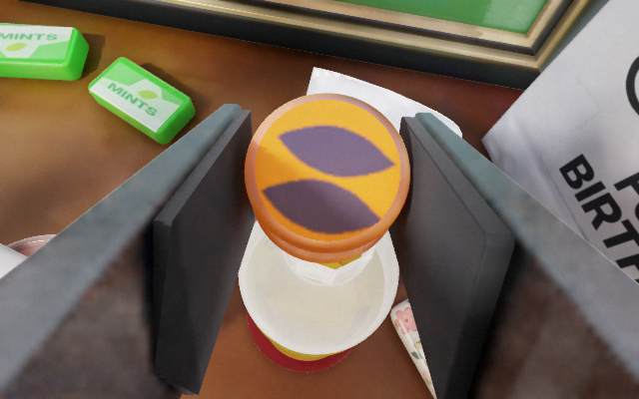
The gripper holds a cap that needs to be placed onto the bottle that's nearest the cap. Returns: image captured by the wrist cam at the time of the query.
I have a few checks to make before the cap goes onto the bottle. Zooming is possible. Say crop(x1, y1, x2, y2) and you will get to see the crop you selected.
crop(200, 100, 490, 390)
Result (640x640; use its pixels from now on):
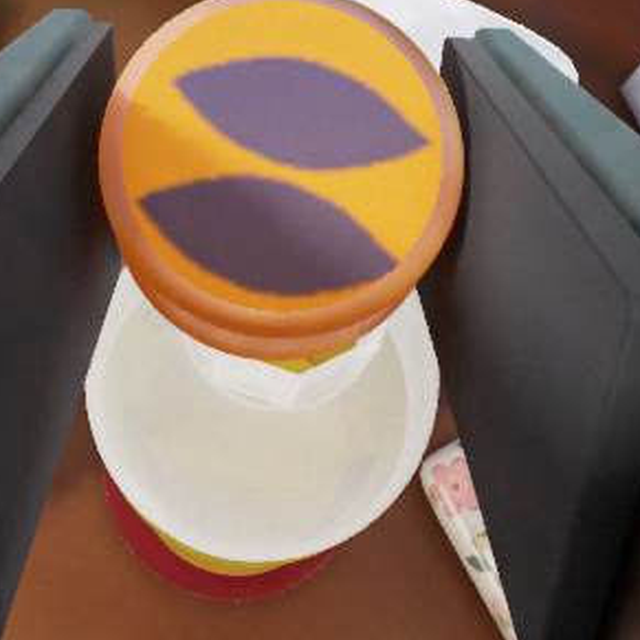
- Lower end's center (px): [275, 200]
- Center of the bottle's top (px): [290, 271]
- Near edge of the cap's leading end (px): [236, 356]
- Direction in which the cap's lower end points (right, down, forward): [-0.02, 0.19, 0.98]
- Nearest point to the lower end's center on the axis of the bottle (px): [305, 223]
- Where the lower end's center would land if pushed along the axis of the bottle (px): [265, 252]
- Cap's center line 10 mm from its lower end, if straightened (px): [283, 161]
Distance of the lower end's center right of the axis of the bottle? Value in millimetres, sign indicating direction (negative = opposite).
-4
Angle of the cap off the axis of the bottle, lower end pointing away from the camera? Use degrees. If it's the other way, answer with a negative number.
10
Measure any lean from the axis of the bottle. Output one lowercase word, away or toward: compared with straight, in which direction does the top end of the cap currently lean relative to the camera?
toward
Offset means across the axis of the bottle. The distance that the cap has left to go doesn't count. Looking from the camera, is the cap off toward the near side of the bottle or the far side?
Far side
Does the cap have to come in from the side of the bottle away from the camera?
Yes
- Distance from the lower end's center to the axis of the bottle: 4 mm
